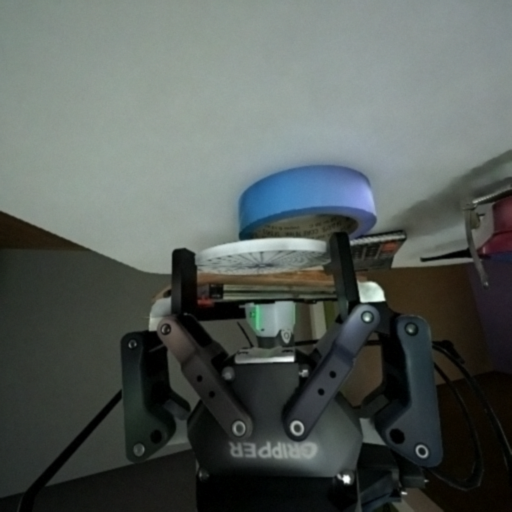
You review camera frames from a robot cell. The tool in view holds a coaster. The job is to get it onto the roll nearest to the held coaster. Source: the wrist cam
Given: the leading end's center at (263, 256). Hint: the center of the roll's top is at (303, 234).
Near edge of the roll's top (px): (309, 206)
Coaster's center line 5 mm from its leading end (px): (264, 262)
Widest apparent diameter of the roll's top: 139 px
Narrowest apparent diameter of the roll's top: 41 px
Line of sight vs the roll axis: 73°
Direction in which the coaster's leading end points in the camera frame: [-0.06, -0.98, 0.20]
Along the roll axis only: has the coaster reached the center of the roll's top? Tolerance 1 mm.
No
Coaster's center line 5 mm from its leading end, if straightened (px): (264, 262)
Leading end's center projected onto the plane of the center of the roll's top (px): (262, 239)
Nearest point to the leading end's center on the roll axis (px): (305, 252)
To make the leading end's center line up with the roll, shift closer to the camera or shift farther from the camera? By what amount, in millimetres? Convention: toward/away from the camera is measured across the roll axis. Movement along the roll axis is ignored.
Can't tell exactly from this view: somewhere between 7 mm closer and 4 mm farther. I'd look again from closer, or from another side.
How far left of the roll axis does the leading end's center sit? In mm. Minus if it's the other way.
31
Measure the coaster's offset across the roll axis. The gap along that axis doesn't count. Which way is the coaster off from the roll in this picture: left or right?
left
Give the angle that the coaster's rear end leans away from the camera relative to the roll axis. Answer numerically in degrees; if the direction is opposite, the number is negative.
1
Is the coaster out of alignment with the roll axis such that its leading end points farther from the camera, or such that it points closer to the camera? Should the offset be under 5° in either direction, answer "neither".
neither
